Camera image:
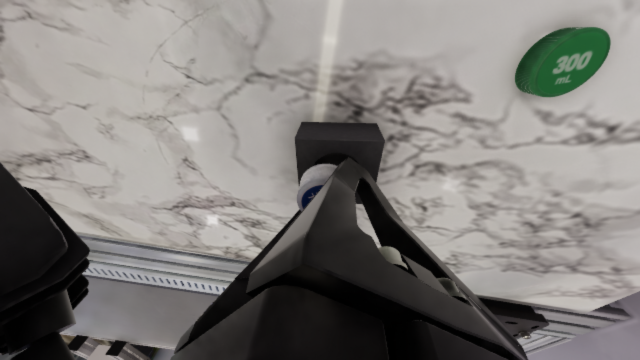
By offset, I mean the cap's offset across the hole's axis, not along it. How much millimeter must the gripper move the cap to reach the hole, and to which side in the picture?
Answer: 5.8 mm to the right
